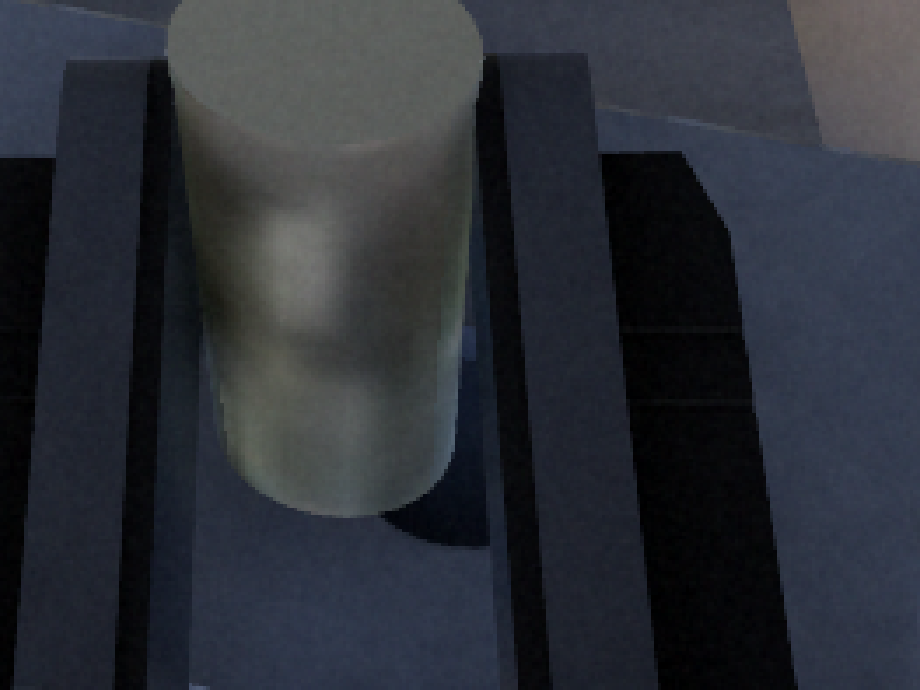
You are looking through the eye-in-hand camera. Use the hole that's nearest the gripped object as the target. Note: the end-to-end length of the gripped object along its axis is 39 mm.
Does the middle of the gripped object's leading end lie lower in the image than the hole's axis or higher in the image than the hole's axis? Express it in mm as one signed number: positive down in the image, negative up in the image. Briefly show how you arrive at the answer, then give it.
Leading end at [334, 430], hole at [459, 434]
Gap along the axis ≈ 36.2 mm
Pushed straight in, it lands at [337, 466]
Its miss has a component of 30.9 px down in the image
Scale that way ≈ 12.84 px/mm
Offset = 30.9 / 12.84 = 2.4 mm
=> 2.4

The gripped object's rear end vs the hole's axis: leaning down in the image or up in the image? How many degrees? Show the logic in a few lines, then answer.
Leading end at [334, 430]
30 mm back along its center line: [328, 145]
If it were straight, that would be at [330, 386]
The difference has a component of 249.7 px up in the image
At about 17.67 px/mm, that's 249.7 / 17.67 = 14.1 mm
Its rear end leans asin(14.1 / 30) = 28° that way, so its leading end points down in the image
=> up, 28°
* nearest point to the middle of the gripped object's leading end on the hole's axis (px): [482, 391]
